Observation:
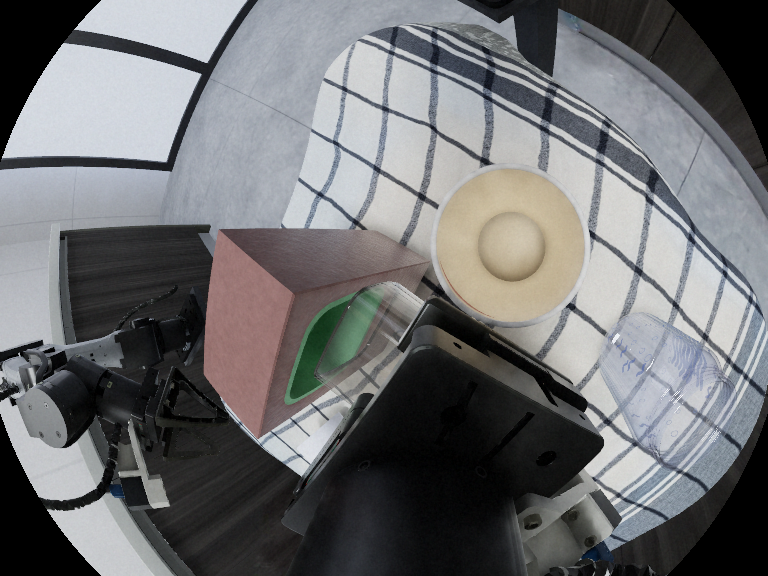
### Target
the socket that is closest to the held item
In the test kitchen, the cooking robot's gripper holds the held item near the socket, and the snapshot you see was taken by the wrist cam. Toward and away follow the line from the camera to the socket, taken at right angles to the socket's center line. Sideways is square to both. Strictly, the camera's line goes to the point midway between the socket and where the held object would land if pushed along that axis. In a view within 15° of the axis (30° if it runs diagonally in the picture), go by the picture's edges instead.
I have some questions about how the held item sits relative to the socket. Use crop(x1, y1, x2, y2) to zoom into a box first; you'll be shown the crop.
crop(220, 170, 500, 450)
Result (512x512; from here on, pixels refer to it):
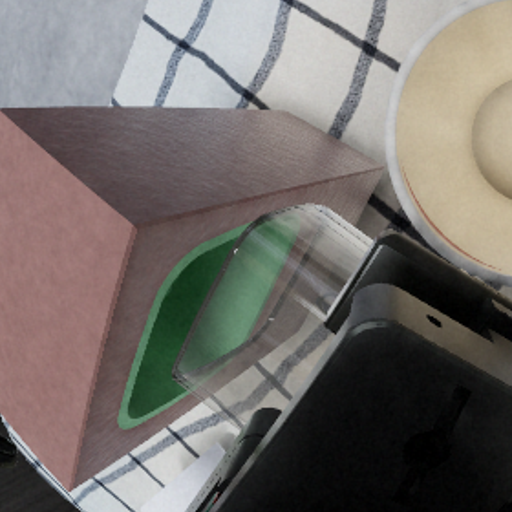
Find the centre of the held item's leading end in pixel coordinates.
[254, 290]
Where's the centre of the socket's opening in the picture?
[214, 321]
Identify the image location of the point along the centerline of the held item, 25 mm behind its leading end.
[315, 335]
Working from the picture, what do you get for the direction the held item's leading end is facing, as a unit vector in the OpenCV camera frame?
[-0.79, -0.53, 0.32]
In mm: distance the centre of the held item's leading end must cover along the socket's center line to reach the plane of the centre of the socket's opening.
3.2 mm
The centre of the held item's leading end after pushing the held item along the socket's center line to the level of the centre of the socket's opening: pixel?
[247, 284]
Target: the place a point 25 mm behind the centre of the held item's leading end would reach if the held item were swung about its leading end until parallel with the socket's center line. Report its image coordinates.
[316, 334]
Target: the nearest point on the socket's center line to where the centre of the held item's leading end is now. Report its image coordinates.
[221, 327]
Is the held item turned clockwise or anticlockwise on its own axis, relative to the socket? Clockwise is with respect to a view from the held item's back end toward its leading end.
Clockwise
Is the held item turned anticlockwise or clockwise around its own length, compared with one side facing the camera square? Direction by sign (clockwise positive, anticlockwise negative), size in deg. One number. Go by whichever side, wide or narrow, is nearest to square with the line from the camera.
-26.5
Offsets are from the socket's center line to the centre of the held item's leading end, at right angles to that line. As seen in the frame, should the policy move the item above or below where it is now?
Below
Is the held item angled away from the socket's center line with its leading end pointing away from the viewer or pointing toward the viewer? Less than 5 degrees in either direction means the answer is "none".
none
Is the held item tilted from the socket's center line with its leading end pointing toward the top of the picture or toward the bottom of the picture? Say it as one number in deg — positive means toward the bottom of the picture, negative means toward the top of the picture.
-1.0
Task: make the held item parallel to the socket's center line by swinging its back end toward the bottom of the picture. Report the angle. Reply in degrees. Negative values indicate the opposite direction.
-1.0
